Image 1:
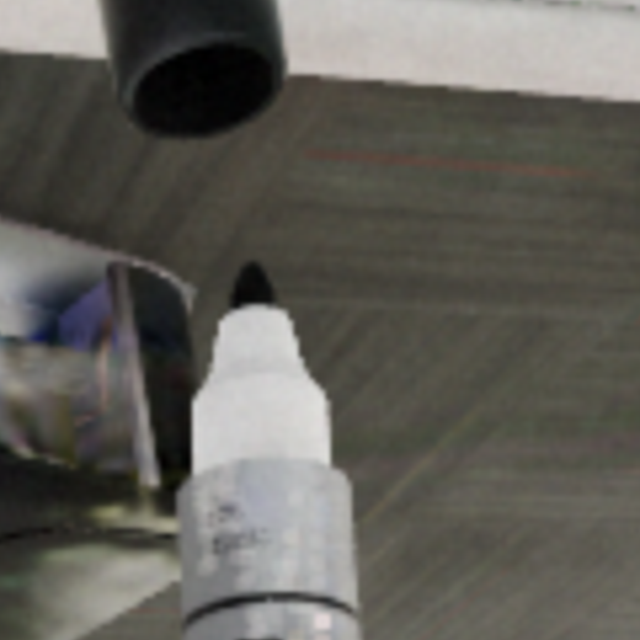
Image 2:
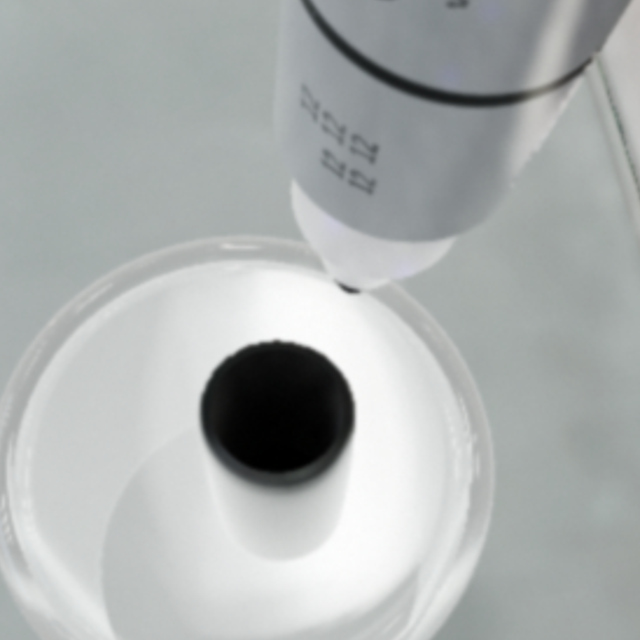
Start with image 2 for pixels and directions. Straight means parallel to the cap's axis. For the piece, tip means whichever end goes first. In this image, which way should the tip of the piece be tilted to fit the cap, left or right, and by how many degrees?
Right, 4 degrees
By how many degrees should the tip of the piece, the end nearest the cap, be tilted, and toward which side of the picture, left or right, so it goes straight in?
4° to the right
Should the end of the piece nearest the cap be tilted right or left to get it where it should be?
right
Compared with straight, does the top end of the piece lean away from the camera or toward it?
toward
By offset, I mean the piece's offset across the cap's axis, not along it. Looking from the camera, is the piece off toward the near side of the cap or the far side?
Far side
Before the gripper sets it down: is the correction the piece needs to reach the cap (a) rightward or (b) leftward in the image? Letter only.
b
